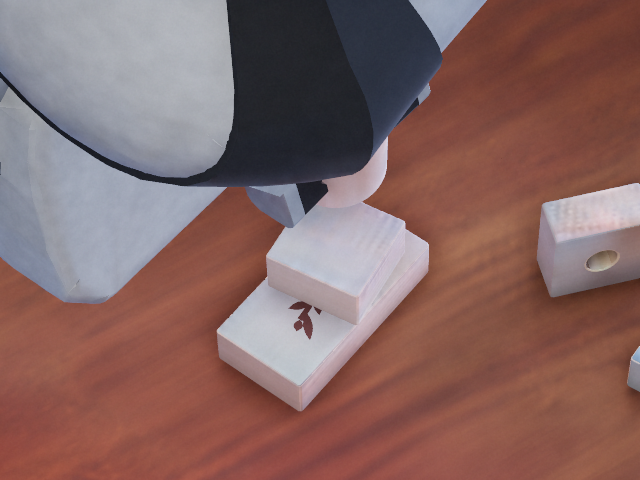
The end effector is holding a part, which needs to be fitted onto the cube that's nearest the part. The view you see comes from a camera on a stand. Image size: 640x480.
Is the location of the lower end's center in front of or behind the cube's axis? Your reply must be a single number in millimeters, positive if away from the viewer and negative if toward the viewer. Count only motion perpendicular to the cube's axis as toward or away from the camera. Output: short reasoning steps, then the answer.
Lower end at [335, 163], cube at [335, 238]
Gap along the axis ≈ 14.4 mm
Pushed straight on, it lands at [336, 192]
Its miss has a component of 45.5 px away from the viewer
Scale that way ≈ 2.88 px/mm
Offset = 45.5 / 2.88 = 15.8 mm
=> 15.8
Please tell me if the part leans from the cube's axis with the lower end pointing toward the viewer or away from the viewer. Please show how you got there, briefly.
If it were straight, the part would be seen about 36° from end-on
It's seen about 29° from end-on
Its top leans 36 - 29 = 7° toward the viewer, so its lower end points away from the viewer
=> away
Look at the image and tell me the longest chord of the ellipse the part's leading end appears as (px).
103
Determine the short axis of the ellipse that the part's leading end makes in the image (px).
89
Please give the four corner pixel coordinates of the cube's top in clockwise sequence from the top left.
[314, 180], [407, 220], [357, 298], [263, 256]
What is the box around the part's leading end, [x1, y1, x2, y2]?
[284, 118, 386, 208]
